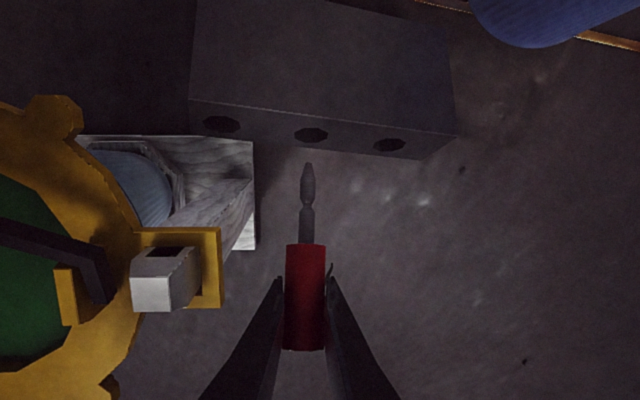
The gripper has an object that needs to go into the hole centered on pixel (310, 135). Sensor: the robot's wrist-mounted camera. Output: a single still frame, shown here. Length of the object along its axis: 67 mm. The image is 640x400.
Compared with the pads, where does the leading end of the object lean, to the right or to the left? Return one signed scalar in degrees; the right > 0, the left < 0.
0
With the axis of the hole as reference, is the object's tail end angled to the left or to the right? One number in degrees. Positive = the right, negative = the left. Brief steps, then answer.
Leading end at [308, 162]
50 mm back along its center line: [304, 296]
If it were straight, that would be at [308, 296]
The difference has a component of 4.5 px to the left
At about 2.86 px/mm, that's 4.5 / 2.86 = 1.6 mm
Its tail end leans asin(1.6 / 50) = 2° that way, so its leading end points to the right
Final answer: -2
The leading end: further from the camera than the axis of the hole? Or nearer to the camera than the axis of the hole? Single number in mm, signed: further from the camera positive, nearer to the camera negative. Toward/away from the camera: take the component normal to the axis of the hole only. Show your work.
Leading end at [308, 162], hole at [310, 135]
Gap along the axis ≈ 22.2 mm
Pushed straight in, it lands at [308, 111]
Its miss has a component of 23.9 px nearer to the camera
Scale that way ≈ 1.09 px/mm
Offset = 23.9 / 1.09 = 21.9 mm
Final answer: -21.9
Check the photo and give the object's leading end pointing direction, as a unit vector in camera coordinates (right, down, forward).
[0.02, -0.97, 0.26]
